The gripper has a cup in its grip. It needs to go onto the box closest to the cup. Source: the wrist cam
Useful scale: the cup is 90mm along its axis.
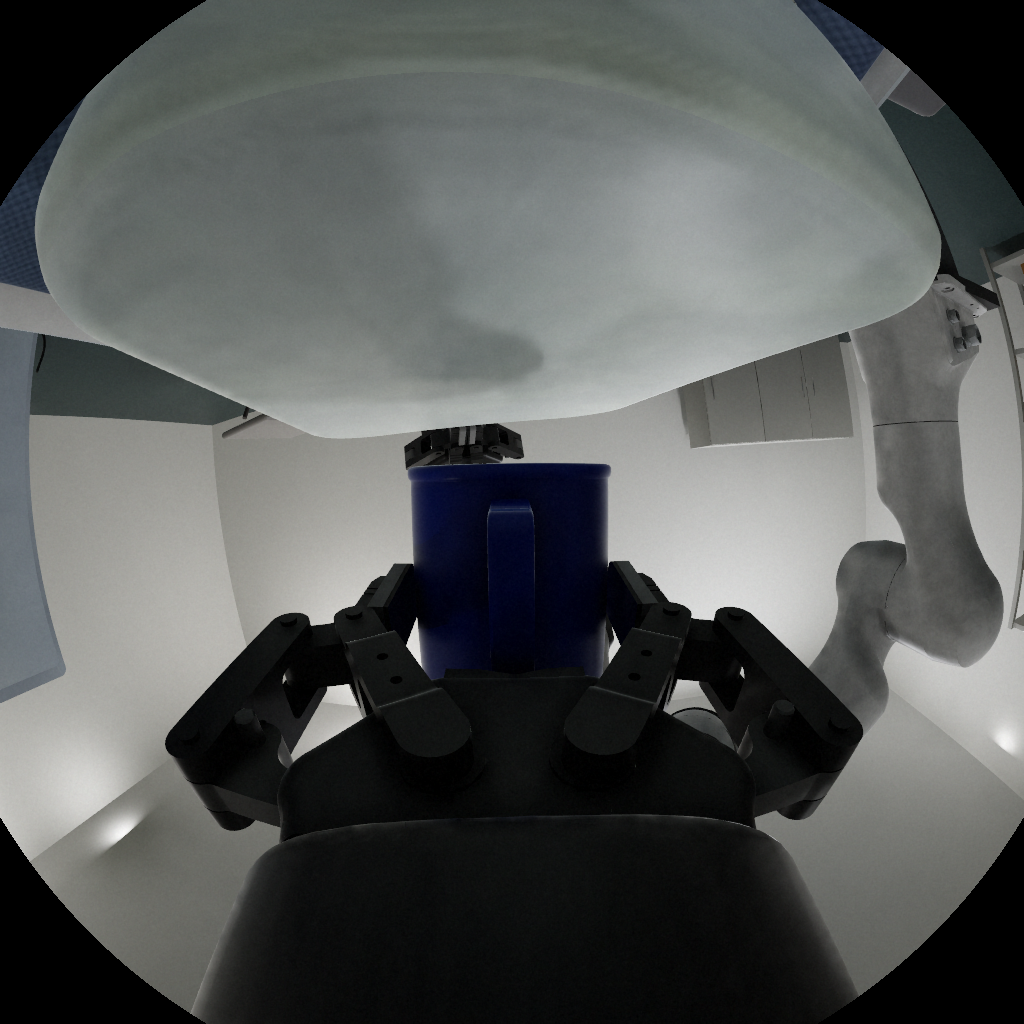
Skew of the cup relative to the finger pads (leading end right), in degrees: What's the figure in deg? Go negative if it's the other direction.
0

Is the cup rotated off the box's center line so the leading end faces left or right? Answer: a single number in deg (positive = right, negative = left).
5

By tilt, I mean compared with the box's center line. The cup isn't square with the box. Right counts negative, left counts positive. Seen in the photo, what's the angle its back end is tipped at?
5°

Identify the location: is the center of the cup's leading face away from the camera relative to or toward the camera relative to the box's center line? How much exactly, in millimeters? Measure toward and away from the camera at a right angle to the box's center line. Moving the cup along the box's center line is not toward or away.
Away, 7 mm

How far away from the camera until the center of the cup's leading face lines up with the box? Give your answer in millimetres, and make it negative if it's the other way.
-7

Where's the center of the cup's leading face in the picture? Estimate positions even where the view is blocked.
[509, 465]

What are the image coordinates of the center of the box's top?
[503, 381]

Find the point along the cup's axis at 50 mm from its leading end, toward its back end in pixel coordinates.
[511, 598]

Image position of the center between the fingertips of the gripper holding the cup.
[511, 585]

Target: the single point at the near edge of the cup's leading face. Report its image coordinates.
[508, 462]

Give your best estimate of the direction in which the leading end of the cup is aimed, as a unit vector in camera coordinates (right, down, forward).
[-0.01, -1.00, -0.10]

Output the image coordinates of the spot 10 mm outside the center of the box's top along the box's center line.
[506, 409]

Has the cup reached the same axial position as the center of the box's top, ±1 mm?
No

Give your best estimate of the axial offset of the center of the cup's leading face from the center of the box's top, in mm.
29 mm

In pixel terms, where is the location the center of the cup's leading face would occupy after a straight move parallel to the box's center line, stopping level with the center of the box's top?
[500, 386]

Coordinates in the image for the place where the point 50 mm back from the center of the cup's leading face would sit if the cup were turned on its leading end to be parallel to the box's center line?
[523, 598]
